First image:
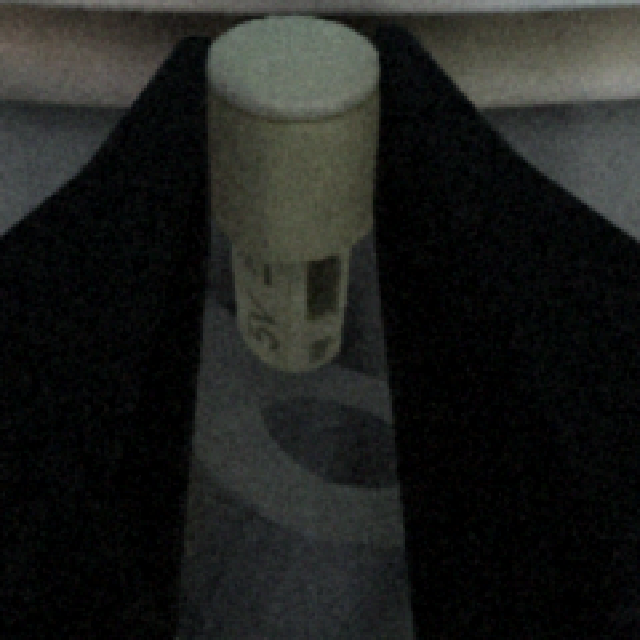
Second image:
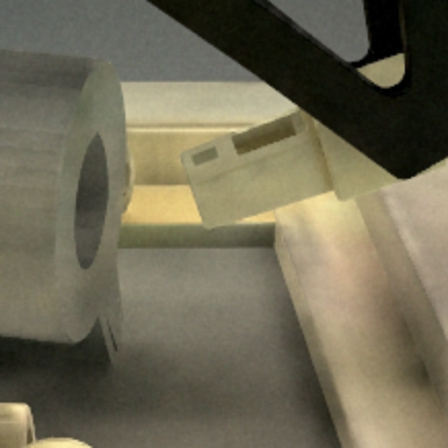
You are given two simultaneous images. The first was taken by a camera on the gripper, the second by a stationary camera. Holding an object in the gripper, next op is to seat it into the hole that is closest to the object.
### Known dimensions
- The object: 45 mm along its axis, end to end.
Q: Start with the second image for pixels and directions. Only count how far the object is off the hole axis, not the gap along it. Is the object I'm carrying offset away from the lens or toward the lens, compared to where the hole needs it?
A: It's offset away from the lens.

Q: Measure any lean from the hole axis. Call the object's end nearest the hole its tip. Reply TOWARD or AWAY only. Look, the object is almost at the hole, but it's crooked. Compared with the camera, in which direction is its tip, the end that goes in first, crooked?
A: TOWARD

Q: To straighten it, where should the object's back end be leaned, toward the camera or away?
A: It should be leaned toward the camera.

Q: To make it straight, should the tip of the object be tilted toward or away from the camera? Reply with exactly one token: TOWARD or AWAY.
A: AWAY

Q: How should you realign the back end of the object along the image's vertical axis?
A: Tilt it down

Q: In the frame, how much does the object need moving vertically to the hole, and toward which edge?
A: 3.2 mm, toward the bottom edge

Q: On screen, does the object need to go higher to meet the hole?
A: No

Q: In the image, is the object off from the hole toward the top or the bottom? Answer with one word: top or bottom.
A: top
